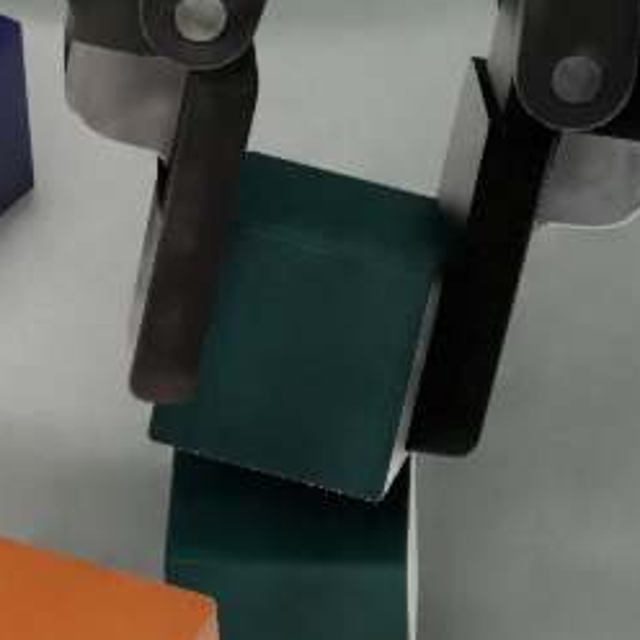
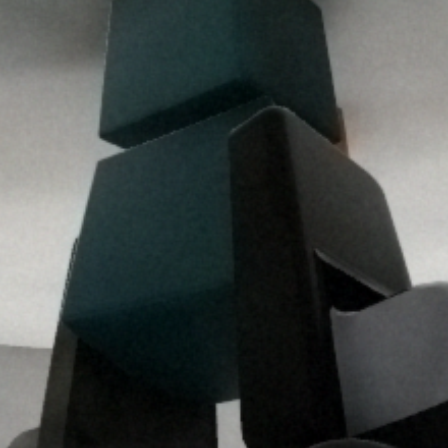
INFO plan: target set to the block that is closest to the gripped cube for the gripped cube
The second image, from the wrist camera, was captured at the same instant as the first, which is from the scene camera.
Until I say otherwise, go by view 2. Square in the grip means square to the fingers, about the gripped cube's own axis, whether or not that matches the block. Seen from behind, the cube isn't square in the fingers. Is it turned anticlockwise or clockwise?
clockwise
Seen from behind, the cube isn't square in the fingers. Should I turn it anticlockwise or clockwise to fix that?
anticlockwise
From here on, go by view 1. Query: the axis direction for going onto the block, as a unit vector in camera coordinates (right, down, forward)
[0.07, 0.77, 0.64]
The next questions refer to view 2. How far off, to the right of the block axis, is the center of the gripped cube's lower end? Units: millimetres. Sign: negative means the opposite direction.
0
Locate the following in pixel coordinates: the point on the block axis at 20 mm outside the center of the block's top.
(228, 281)
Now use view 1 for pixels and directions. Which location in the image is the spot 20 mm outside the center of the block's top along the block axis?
(283, 340)
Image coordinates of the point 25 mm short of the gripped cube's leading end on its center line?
(336, 215)
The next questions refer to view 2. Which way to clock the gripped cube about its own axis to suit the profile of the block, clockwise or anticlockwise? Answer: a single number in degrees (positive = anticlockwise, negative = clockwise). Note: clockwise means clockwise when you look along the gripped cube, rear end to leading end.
11
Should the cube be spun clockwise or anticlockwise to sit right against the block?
anticlockwise
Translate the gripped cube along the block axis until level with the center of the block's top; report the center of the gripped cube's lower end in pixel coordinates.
(222, 143)
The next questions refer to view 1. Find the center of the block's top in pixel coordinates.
(289, 485)
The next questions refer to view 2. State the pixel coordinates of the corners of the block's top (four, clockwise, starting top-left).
(93, 139), (240, 77), (345, 143), (210, 188)
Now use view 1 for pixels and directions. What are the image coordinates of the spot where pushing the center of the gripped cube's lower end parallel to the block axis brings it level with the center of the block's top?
(289, 485)
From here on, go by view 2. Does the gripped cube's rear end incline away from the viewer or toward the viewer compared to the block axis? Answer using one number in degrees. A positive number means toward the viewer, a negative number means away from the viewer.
23
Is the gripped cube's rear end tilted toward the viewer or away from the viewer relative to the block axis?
Toward
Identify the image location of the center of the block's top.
(222, 143)
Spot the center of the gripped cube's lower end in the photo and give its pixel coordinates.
(224, 190)
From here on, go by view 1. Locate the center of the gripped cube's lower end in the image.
(287, 434)
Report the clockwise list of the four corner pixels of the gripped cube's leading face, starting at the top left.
(199, 366), (425, 427), (380, 506), (144, 441)
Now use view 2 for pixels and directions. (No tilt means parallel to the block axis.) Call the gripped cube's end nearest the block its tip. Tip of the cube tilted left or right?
Right
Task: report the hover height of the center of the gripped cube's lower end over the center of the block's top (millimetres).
7 mm
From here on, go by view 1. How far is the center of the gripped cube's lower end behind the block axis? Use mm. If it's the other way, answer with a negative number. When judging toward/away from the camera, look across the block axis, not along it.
0
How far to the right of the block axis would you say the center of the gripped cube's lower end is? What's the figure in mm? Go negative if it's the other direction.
0
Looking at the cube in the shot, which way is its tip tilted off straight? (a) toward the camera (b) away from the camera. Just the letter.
a
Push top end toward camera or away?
toward
